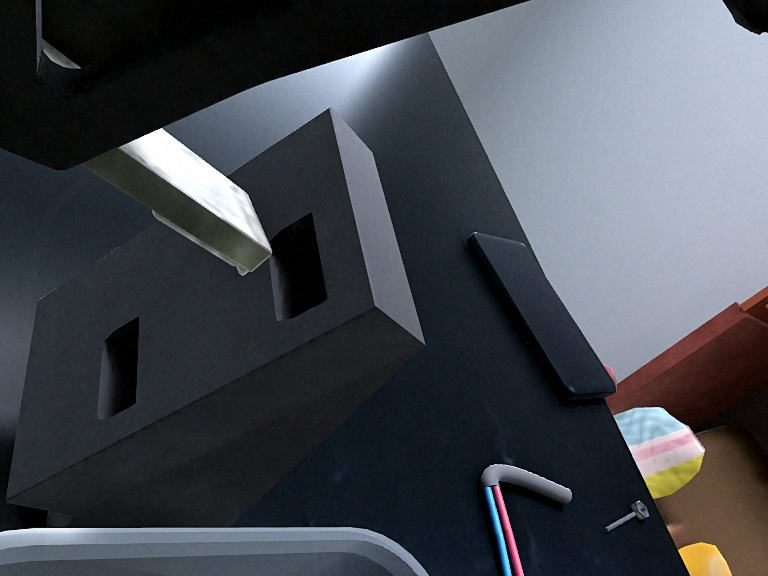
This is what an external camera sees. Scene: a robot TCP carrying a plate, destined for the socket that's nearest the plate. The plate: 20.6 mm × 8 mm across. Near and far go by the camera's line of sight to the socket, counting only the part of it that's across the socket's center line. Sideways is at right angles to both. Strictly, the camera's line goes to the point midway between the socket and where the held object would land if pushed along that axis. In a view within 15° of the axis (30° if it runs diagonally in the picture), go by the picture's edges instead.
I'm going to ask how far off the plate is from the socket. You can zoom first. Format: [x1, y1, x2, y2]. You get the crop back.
[140, 90, 480, 430]
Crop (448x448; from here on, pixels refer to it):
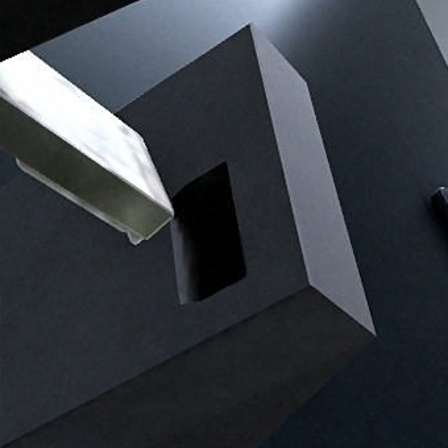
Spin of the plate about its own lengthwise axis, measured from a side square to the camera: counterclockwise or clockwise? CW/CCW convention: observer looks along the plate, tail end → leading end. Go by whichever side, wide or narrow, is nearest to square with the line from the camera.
clockwise
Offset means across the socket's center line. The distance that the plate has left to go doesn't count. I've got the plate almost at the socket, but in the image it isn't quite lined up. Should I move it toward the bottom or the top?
top
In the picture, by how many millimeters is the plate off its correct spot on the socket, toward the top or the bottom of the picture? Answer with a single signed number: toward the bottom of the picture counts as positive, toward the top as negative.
+0.6 mm
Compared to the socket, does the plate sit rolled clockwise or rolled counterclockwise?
counterclockwise
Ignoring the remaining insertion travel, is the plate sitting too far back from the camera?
No.
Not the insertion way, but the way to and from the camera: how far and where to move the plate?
6.4 mm farther from the camera
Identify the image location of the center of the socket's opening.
(204, 233)
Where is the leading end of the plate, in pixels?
(139, 190)
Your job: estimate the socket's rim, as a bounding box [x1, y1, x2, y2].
[169, 162, 245, 303]
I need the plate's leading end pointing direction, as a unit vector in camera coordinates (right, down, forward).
[0.53, 0.41, 0.74]
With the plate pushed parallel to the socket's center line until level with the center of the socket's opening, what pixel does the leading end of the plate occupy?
(222, 251)
